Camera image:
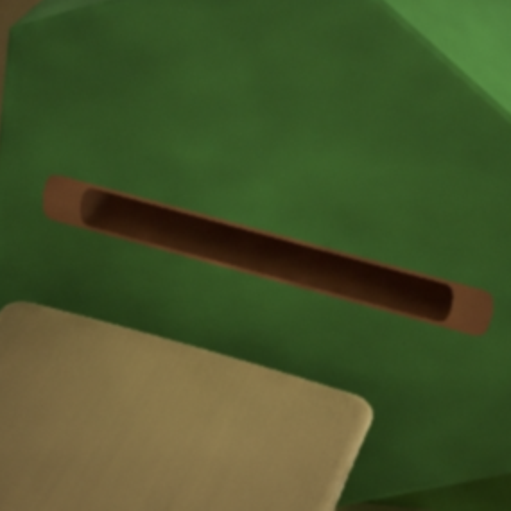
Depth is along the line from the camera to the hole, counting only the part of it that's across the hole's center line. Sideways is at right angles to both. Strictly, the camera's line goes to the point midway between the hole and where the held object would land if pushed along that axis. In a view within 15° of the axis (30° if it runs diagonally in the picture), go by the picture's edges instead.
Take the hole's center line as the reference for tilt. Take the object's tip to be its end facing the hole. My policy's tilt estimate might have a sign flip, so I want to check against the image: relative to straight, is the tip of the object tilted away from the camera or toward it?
The tip is tilted toward the camera.
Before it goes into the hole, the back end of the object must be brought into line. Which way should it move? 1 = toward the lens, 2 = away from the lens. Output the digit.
1
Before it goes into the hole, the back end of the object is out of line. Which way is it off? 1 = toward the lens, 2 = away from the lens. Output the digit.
2
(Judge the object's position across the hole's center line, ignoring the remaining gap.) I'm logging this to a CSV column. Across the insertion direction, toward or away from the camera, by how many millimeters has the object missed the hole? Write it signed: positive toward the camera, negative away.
-3.2
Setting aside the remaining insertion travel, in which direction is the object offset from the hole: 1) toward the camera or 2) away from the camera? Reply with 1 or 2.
2
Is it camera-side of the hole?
No.
